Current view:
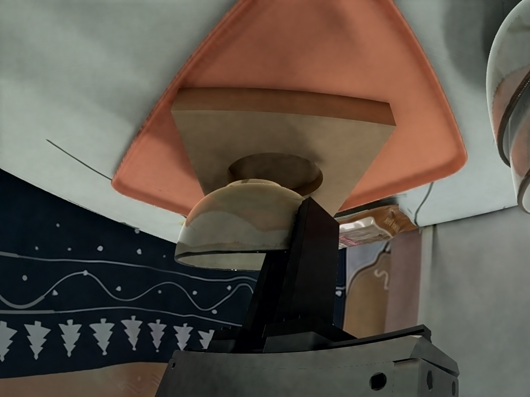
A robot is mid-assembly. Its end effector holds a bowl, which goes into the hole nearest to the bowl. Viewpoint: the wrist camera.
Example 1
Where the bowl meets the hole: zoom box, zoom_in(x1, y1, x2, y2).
zoom_in(160, 60, 420, 320)
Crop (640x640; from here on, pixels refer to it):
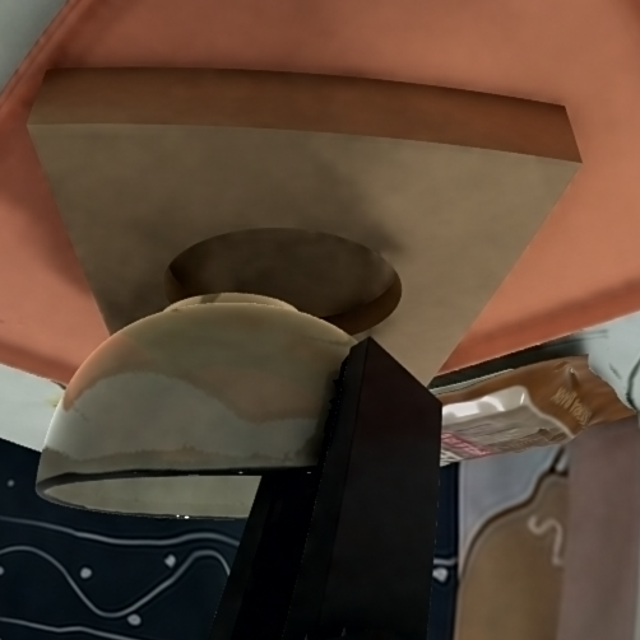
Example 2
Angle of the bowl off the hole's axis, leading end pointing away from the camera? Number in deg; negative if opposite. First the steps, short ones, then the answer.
Leading end at [230, 322]
50 mm back along its center line: [231, 477]
If it were straight, that would be at [219, 475]
The difference has a component of 2.3 px further from the camera
At about 0.72 px/mm, that's 2.3 / 0.72 = 3.2 mm
Its rear end leans asin(3.2 / 50) = 4° that way, so its leading end points nearer to the camera
Answer: -4
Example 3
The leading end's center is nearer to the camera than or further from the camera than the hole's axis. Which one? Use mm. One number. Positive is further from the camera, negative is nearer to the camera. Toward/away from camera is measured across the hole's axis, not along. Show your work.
Leading end at [230, 322], hole at [282, 295]
Gap along the axis ≈ 7.4 mm
Pushed straight in, it lands at [232, 301]
Its miss has a component of 9.1 px further from the camera
Scale that way ≈ 1.46 px/mm
Offset = 9.1 / 1.46 = 6.2 mm
Answer: 6.2
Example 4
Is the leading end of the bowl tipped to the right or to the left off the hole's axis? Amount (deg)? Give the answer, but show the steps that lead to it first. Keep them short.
Leading end at [230, 322]
50 mm back along its center line: [231, 477]
If it were straight, that would be at [219, 475]
The difference has a component of 12.0 px to the right
At about 3.38 px/mm, that's 12.0 / 3.38 = 3.6 mm
Its rear end leans asin(3.6 / 50) = 4° that way, so its leading end points to the left
Answer: 4 deg left
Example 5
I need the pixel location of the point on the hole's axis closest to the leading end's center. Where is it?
[281, 316]
